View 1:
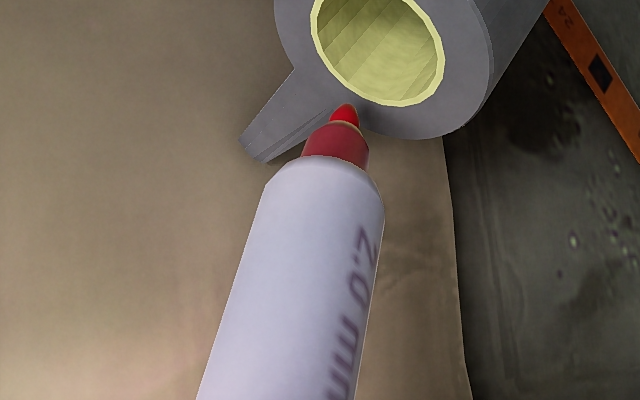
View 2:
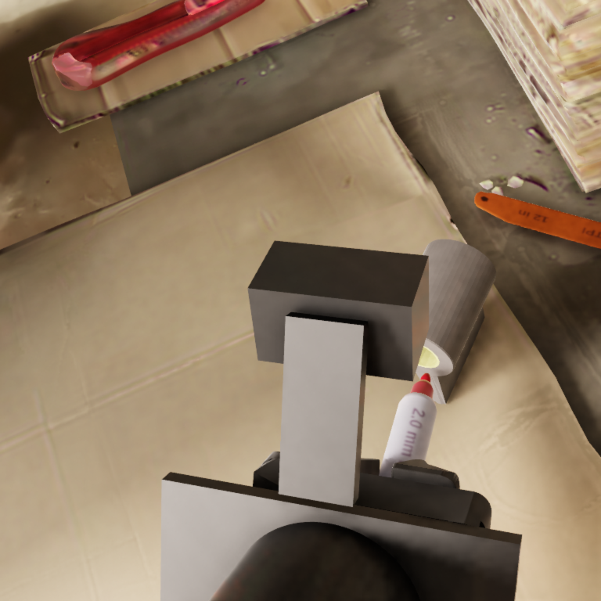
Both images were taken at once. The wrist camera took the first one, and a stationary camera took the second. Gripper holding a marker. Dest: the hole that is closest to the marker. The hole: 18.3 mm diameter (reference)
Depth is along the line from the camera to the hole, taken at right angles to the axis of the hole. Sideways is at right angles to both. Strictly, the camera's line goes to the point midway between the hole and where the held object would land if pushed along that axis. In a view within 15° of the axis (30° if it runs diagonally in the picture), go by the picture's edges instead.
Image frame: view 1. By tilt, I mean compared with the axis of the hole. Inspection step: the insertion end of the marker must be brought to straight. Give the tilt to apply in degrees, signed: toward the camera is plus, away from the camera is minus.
11°
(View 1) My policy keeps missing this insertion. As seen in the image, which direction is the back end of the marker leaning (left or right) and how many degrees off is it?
Right, 16 degrees
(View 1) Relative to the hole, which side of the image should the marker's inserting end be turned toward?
Right
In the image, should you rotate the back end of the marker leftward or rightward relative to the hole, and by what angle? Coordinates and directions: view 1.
Leftward, 16°
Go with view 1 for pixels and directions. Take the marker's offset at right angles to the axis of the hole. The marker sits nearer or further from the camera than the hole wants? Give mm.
Further, 9.8 mm.
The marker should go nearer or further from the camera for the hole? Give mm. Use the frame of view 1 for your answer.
Nearer, 9.8 mm.
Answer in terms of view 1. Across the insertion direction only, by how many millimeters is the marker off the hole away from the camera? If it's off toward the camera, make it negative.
+9.8 mm
